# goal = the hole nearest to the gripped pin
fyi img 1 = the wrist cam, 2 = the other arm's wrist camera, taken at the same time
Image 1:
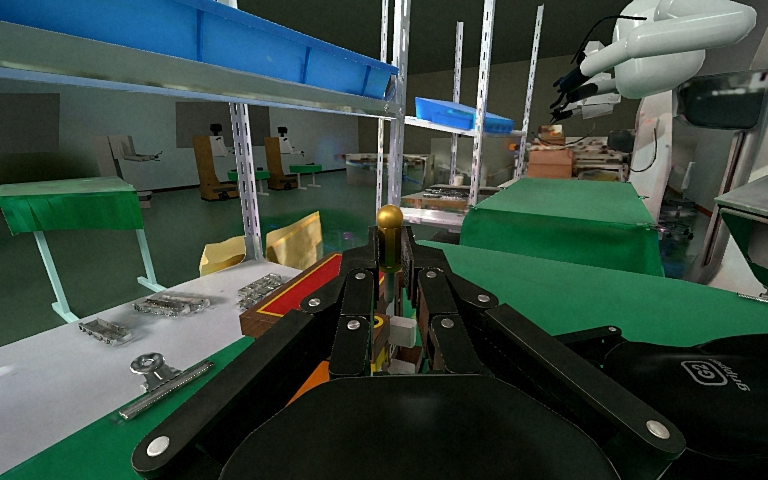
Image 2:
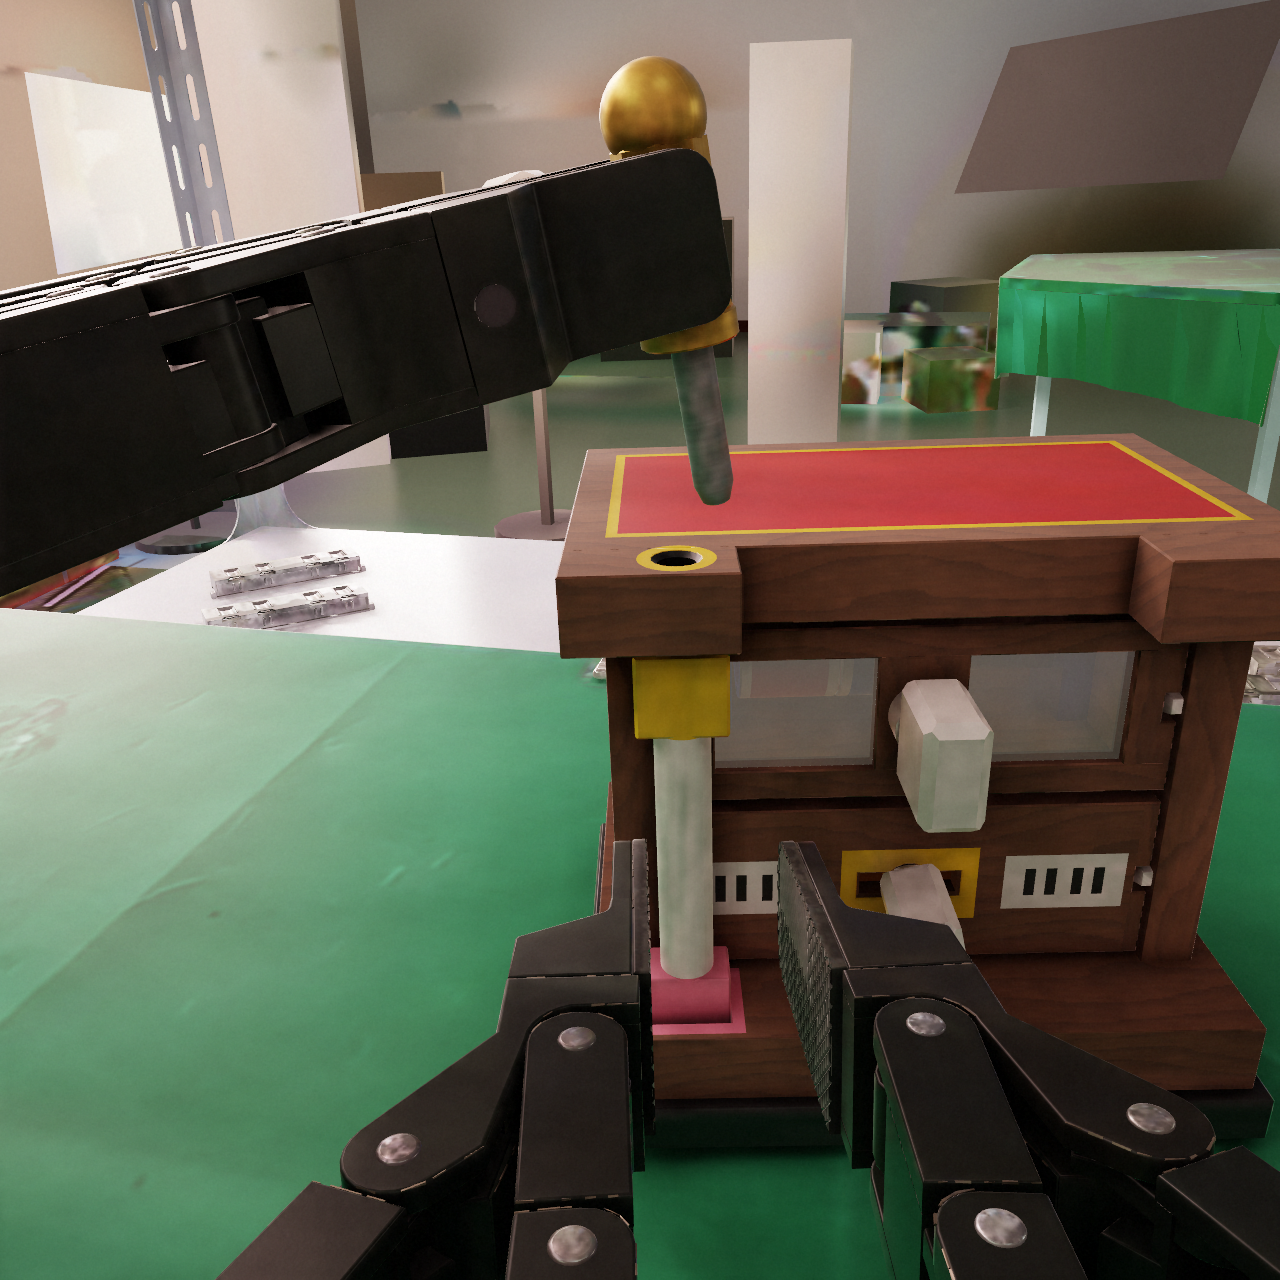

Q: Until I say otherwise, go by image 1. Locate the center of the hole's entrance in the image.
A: (372, 321)
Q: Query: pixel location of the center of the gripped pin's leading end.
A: (388, 301)
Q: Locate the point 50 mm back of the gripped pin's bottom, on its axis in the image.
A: (389, 223)
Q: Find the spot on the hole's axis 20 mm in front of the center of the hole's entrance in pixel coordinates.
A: (371, 290)
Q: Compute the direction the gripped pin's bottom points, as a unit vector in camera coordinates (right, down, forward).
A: [0.00, 0.89, 0.45]
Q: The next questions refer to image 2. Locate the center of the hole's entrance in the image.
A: (676, 557)
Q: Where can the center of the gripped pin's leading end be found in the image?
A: (716, 501)
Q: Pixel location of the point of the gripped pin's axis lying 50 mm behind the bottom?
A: (657, 141)
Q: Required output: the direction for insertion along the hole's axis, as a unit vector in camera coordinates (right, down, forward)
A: [0.03, 0.92, 0.39]
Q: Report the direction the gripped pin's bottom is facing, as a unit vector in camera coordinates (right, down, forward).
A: [0.18, 0.89, 0.43]
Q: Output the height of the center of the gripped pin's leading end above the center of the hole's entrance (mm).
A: 11.6 mm
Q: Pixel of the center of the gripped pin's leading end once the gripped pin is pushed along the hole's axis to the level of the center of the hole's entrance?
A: (717, 574)
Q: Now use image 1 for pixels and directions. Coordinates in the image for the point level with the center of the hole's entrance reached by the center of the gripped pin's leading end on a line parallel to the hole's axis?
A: (388, 318)
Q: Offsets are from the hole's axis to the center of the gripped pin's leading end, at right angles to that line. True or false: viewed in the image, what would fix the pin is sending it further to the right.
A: False
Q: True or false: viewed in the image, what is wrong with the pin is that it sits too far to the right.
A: True
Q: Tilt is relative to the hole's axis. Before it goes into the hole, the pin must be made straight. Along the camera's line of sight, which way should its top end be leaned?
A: Away from the camera
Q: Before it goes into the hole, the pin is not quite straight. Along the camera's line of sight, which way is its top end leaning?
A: Toward the camera
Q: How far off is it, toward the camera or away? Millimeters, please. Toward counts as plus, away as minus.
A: -3.0 mm
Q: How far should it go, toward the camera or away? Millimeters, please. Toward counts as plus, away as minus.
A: +3.0 mm
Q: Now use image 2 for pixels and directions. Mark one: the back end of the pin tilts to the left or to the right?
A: left
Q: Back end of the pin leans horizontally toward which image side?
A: Left
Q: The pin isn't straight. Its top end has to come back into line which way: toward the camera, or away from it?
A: away
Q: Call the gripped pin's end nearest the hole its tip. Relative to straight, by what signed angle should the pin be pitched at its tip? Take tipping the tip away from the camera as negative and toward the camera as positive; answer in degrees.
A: +3°
